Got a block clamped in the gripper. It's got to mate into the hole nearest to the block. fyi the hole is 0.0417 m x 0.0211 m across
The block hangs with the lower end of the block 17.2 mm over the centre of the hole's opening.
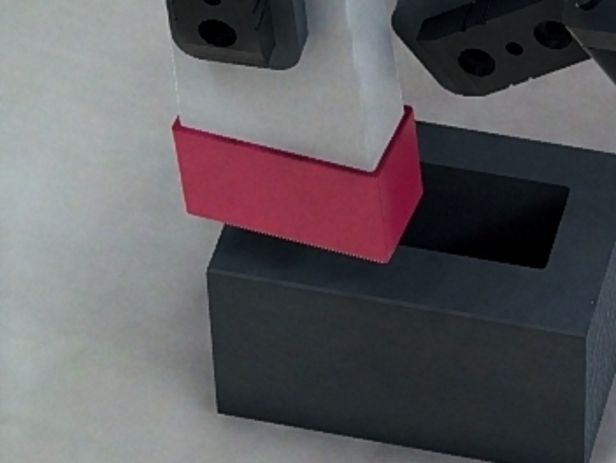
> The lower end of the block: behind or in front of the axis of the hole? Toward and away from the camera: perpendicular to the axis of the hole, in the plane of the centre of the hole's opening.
in front
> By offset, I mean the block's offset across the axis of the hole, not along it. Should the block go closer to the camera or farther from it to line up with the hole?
Farther
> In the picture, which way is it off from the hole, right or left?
left
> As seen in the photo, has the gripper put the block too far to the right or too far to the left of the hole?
It has put it too far to the left.
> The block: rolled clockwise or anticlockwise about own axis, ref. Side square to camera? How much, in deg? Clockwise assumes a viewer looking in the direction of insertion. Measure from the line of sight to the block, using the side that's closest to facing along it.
clockwise, 29°
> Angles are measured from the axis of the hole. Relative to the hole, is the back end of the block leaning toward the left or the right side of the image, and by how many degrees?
Toward the left side, 3 degrees
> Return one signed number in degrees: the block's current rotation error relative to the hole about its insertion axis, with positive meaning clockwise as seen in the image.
7
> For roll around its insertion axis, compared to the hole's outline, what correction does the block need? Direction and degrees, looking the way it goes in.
Counterclockwise 7°
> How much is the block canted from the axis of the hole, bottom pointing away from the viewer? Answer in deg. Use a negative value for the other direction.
2
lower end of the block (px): (304, 202)
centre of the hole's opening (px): (445, 209)
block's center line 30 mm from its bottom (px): (287, 86)
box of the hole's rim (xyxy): [318, 149, 571, 270]
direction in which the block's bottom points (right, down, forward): [0.05, 0.64, 0.77]
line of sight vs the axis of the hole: 43°
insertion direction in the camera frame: [-0.01, 0.67, 0.74]
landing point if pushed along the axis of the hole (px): (308, 269)
